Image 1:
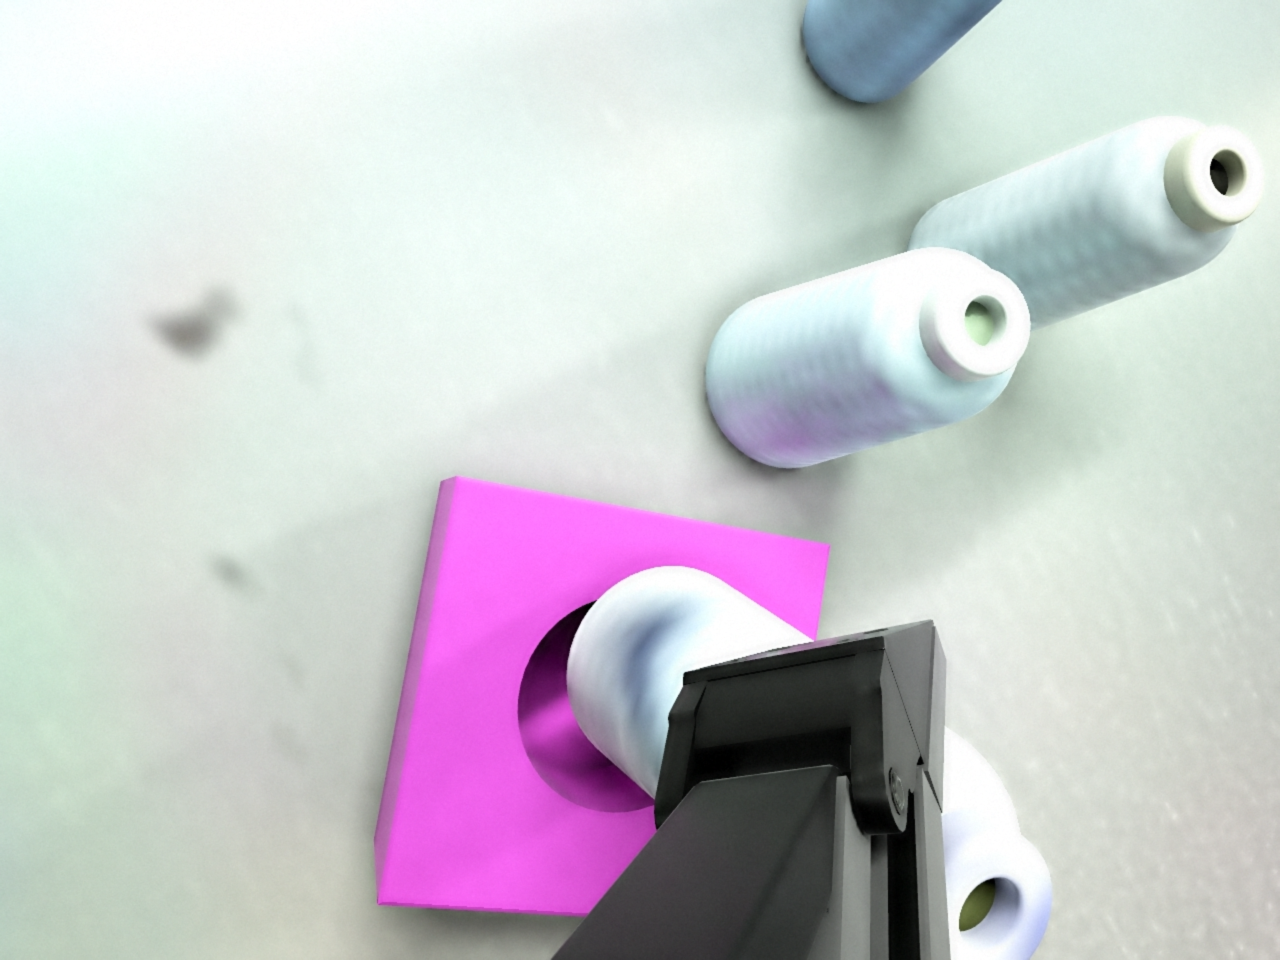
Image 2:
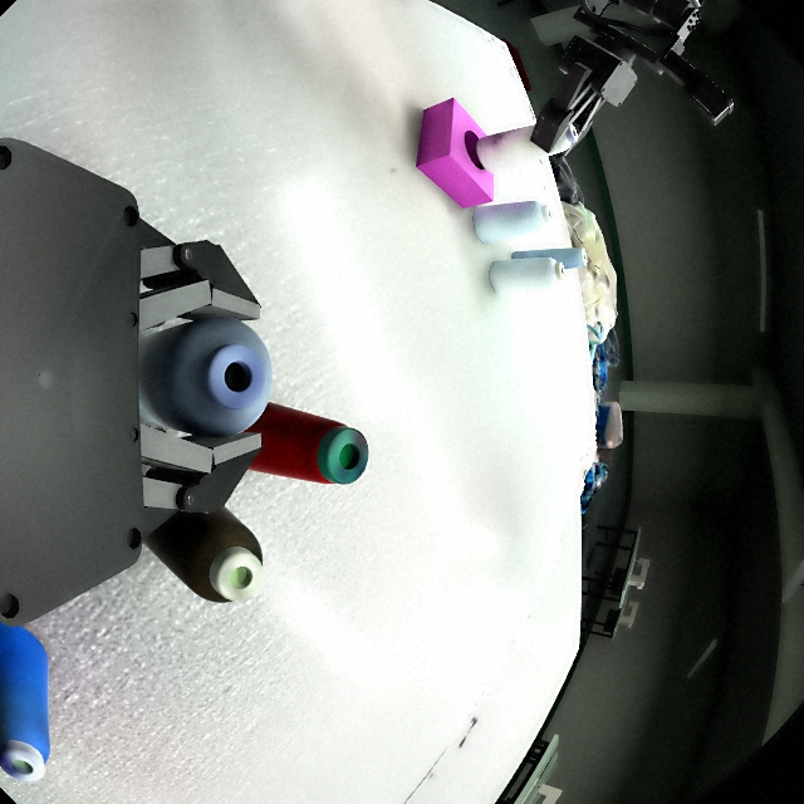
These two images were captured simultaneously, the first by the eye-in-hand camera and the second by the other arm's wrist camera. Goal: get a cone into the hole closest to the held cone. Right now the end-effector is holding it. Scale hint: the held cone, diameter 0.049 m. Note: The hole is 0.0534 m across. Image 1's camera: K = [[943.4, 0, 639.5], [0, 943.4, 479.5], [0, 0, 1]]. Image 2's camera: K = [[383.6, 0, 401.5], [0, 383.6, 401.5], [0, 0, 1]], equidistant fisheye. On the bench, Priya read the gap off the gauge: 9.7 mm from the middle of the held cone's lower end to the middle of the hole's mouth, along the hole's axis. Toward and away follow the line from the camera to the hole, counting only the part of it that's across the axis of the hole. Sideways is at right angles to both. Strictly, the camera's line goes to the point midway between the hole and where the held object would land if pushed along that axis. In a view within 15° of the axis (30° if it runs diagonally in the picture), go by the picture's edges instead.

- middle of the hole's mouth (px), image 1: (624, 703)
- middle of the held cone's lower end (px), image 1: (661, 664)
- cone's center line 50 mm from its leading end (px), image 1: (757, 737)
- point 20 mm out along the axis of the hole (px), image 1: (648, 720)
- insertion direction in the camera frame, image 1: [-0.29, 0.03, 0.96]
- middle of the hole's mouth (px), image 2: (475, 149)
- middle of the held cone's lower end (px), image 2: (487, 155)
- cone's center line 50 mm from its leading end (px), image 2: (522, 145)
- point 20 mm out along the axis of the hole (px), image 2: (490, 145)
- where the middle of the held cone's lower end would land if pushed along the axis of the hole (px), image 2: (480, 157)
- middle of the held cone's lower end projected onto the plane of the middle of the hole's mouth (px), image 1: (649, 658)

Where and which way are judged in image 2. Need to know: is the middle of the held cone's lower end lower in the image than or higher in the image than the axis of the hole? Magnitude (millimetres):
lower, 11.7 mm

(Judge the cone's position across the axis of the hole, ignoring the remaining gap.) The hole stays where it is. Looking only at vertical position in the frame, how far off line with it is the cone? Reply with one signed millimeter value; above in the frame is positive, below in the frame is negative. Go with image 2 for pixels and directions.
-11.7 mm

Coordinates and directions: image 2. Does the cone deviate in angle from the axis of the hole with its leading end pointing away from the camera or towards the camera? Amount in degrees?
away, 8 degrees

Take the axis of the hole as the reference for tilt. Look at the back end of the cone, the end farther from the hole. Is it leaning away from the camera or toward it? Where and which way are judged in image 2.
Toward it

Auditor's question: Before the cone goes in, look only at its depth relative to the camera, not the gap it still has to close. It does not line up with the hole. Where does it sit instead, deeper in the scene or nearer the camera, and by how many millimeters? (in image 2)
Deeper in the scene, 4.9 mm

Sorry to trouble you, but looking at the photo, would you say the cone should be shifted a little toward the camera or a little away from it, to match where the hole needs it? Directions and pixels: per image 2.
toward

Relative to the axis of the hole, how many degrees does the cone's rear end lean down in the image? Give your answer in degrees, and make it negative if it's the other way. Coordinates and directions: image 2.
-1
